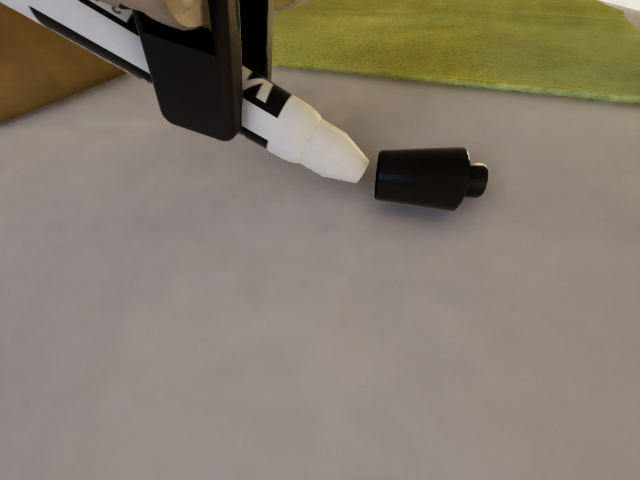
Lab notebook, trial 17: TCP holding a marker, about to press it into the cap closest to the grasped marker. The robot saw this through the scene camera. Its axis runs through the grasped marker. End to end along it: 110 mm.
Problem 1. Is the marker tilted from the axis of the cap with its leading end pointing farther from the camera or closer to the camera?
farther

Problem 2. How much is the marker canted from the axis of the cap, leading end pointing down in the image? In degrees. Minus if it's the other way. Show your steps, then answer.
Leading end at x=361, y=171
50 mm back along its center line: x=212, y=83
If it were straight, that would be at x=211, y=163
The difference has a component of 75.6 px up in the image
At about 3.45 px/mm, that's 75.6 / 3.45 = 21.9 mm
Its tail end leans asin(21.9 / 50) = 26° that way, so its leading end points down in the image
Answer: 26

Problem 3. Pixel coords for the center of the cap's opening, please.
x=378, y=175

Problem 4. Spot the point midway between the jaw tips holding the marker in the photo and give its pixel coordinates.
x=222, y=112

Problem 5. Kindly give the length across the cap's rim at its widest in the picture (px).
48

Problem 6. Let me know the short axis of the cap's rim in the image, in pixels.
3

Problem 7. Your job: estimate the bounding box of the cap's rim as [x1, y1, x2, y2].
[375, 151, 381, 199]

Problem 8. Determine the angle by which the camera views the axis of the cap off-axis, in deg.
86

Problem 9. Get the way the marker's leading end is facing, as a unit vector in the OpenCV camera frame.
[0.87, 0.46, 0.16]

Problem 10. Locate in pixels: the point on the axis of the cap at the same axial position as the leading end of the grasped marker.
x=361, y=174

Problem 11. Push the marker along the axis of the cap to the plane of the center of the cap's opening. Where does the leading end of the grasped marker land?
x=378, y=172

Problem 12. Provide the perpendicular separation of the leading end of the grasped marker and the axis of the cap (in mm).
0.9
